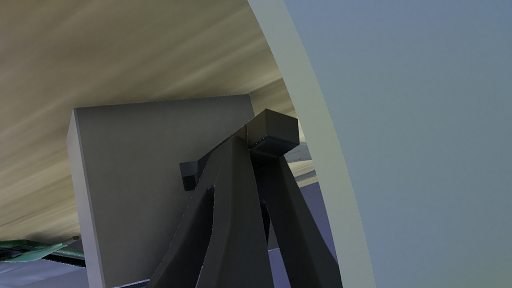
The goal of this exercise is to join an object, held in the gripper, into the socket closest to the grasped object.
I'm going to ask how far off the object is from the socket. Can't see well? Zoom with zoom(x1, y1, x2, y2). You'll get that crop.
zoom(140, 80, 300, 240)
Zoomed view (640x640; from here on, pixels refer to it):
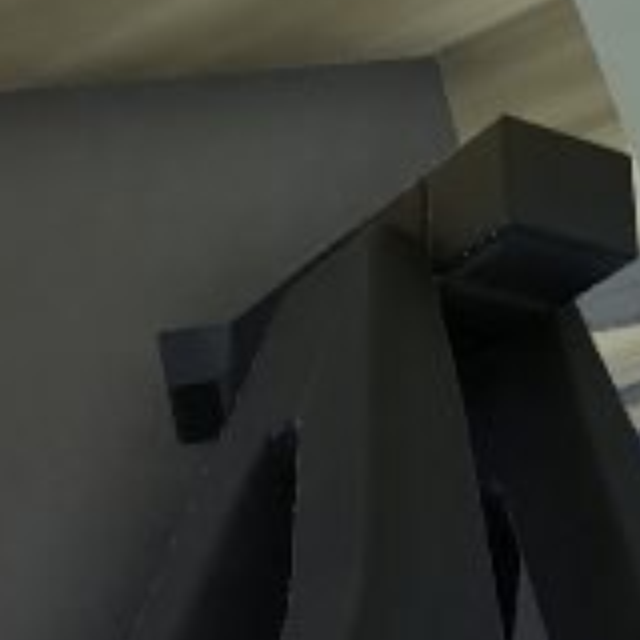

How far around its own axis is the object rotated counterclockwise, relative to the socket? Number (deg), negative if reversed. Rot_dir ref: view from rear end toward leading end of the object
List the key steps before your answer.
Across its leading end, its midline runs from [287, 430] to [288, 335]
Matched to the socket, that would run from [300, 431] to [275, 334]
So it's rolled about 17° clockwise
Final answer: -17

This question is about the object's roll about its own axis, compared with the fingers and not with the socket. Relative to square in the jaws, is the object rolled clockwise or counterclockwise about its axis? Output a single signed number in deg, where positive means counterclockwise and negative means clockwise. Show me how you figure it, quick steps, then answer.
Across its leading end, its midline runs from [287, 430] to [288, 335]
Square in the fingers, that would run from [283, 429] to [292, 336]
So it's rolled about 6° counterclockwise
Final answer: 6

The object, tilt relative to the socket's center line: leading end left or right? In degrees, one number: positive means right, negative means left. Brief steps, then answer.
Leading end at [287, 382]
30 mm back along its center line: [500, 235]
If it were straight, that would be at [428, 275]
The difference has a component of 77.3 px right
At about 13.39 px/mm, that's 77.3 / 13.39 = 5.8 mm
Its rear end leans asin(5.8 / 30) = 11° that way, so its leading end points left
Final answer: -11

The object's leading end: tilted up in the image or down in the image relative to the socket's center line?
Down

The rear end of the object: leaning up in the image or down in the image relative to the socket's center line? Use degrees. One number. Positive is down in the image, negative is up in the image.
-8

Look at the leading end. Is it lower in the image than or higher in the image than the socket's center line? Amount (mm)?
Lower, 1.1 mm

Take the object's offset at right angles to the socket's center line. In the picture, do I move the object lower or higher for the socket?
Move it higher in the picture.
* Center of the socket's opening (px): [238, 378]
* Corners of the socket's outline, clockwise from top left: [155, 332], [295, 313], [320, 422], [179, 446]
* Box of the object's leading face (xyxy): [225, 320, 347, 442]
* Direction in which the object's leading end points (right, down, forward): [-0.56, 0.39, 0.73]

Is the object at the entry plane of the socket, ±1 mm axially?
No
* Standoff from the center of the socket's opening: 4.3 mm
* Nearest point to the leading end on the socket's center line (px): [254, 365]
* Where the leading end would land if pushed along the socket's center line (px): [271, 394]
